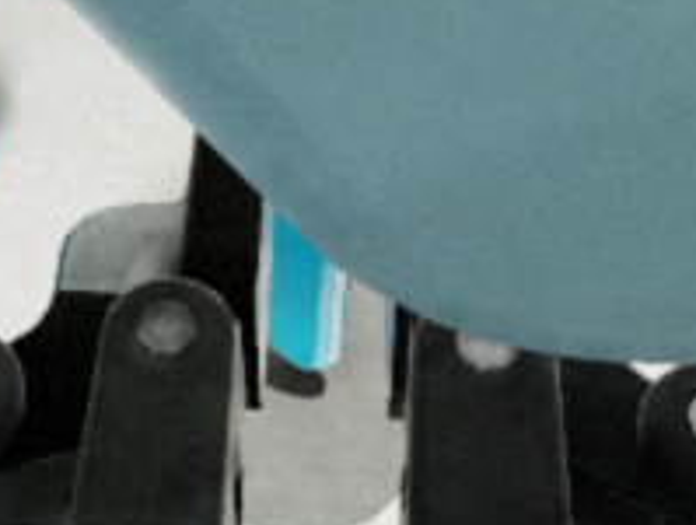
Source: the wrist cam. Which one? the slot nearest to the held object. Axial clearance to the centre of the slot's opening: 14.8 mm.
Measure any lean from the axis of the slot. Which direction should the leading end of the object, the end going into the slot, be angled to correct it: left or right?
left
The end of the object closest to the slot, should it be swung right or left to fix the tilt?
It should be swung left.
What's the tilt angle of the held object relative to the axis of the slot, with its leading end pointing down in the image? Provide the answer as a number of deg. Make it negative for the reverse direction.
1
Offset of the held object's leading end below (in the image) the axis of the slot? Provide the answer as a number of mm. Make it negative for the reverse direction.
3.2
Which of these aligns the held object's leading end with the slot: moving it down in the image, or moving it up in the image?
up
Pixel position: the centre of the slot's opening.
[284, 373]
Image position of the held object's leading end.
[304, 362]
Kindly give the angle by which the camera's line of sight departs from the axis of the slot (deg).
22°
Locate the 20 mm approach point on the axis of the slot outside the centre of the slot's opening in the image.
[310, 331]
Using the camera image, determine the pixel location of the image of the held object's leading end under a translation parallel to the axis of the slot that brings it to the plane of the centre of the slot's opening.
[285, 392]
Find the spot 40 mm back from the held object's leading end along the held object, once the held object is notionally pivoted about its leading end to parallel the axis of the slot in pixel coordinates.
[368, 264]
